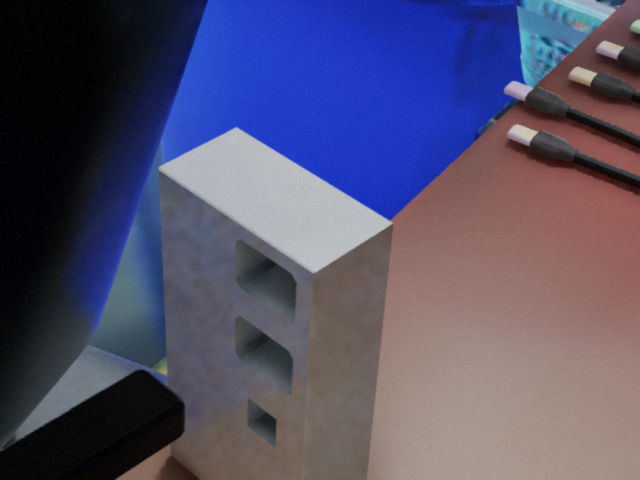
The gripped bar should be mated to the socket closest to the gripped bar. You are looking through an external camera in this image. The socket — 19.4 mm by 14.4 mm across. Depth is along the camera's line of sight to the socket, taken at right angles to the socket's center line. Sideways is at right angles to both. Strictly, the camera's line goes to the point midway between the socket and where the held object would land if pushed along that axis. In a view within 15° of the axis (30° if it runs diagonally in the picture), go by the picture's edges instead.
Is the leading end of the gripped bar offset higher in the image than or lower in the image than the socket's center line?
Higher
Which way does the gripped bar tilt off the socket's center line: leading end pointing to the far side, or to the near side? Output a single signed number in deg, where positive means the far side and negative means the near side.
1
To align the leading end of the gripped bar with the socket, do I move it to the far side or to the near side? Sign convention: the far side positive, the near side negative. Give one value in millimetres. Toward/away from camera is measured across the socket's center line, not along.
-0.1
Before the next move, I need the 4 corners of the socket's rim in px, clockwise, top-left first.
x=235, y=312, x=293, y=354, x=291, y=398, x=235, y=356
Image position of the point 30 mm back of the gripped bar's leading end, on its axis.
x=55, y=467
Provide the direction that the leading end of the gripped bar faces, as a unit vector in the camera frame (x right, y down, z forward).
[0.70, -0.41, 0.59]
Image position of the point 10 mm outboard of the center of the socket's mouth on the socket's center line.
x=232, y=376
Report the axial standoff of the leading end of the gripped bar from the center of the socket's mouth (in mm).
27.0 mm
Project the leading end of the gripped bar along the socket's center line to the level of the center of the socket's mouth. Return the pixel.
x=253, y=341
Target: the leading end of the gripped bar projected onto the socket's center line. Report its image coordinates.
x=175, y=413
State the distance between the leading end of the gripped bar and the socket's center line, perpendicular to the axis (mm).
4.0 mm
